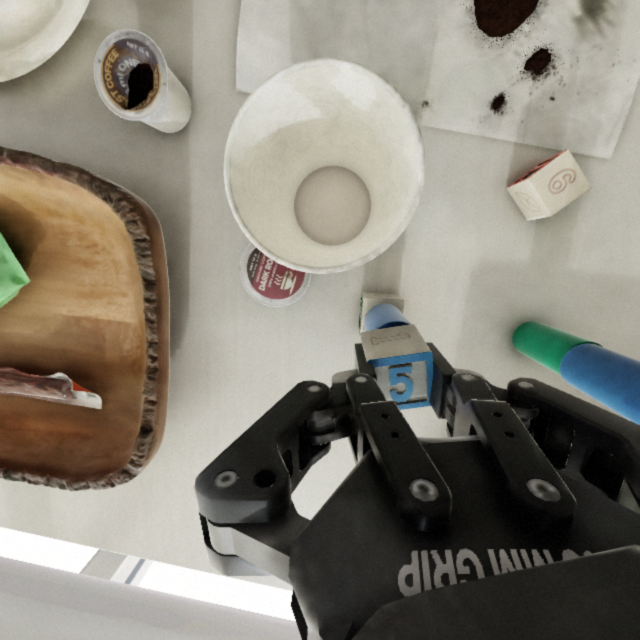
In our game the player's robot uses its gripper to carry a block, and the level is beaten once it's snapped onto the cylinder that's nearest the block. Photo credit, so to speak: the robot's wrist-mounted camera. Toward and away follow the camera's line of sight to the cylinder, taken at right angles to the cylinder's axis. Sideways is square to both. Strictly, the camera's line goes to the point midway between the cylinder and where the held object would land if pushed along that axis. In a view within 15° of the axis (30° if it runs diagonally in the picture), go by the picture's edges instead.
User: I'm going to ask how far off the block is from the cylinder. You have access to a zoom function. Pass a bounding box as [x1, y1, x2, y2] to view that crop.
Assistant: [320, 280, 460, 420]
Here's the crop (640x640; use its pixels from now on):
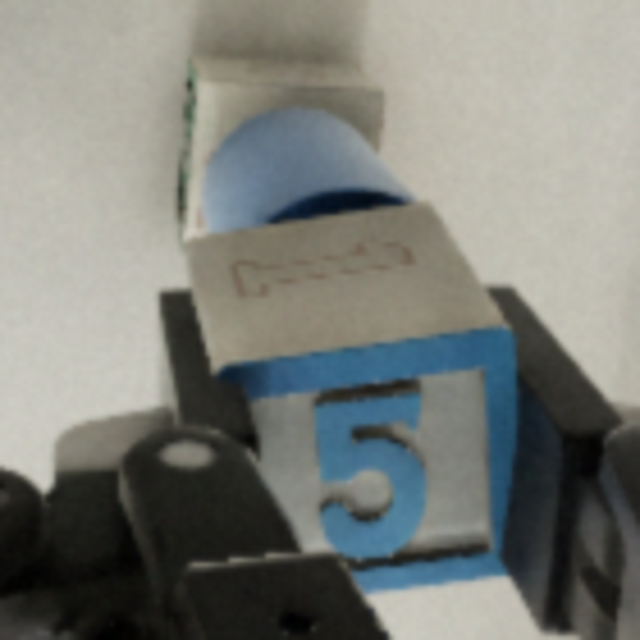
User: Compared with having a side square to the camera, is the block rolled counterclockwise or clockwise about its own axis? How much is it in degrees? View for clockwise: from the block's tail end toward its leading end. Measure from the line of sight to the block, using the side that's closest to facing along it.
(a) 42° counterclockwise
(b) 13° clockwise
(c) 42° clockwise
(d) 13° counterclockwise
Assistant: b
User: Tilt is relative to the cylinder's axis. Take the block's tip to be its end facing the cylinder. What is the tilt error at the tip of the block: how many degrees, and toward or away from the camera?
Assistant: 11° toward the camera
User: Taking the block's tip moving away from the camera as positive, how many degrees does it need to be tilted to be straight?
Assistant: 11°
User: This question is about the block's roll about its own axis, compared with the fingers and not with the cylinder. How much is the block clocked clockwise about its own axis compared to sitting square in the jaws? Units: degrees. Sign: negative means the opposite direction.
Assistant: -8
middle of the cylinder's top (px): (349, 305)
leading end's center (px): (318, 330)
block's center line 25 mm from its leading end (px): (362, 445)
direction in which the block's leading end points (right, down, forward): [0.02, -0.38, 0.92]
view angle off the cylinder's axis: 19°
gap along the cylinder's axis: 5.2 mm
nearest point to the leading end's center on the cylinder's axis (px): (355, 318)
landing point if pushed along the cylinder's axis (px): (312, 317)
